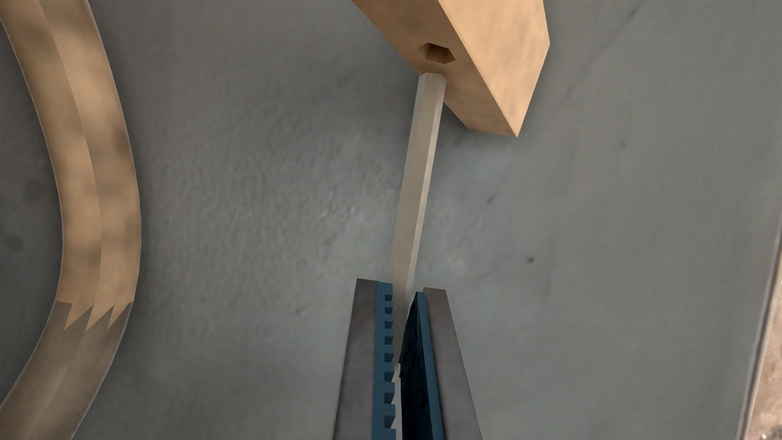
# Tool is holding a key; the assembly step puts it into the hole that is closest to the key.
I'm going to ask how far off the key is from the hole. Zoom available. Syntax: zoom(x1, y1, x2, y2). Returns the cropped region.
zoom(330, 0, 550, 220)
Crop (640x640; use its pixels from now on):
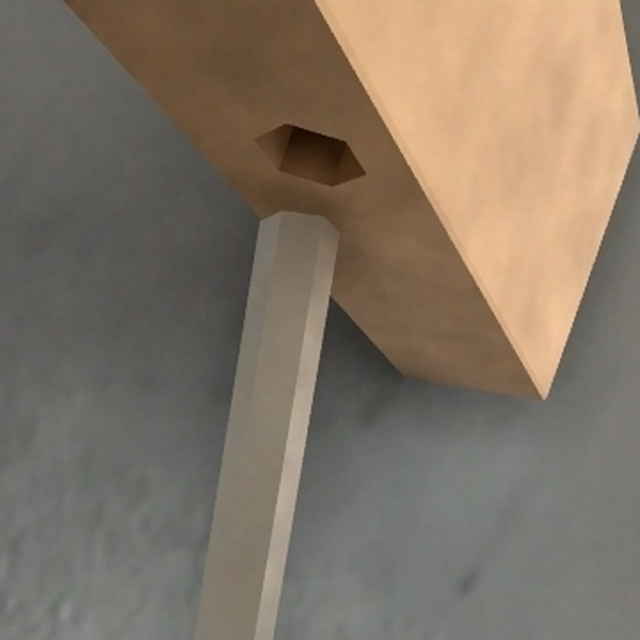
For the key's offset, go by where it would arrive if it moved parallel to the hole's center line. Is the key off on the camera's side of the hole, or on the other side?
the other side
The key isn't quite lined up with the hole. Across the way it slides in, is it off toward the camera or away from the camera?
away
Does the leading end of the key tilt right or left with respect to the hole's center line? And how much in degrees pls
left, 9°
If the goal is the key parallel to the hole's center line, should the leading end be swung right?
yes
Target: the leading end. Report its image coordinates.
[299, 226]
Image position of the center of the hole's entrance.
[310, 156]
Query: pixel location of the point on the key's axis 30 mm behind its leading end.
[247, 560]
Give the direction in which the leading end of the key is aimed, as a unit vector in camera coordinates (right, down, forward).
[0.15, -0.99, -0.08]
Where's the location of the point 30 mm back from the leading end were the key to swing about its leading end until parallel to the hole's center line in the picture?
[195, 547]
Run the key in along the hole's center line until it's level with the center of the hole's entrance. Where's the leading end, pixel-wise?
[306, 205]
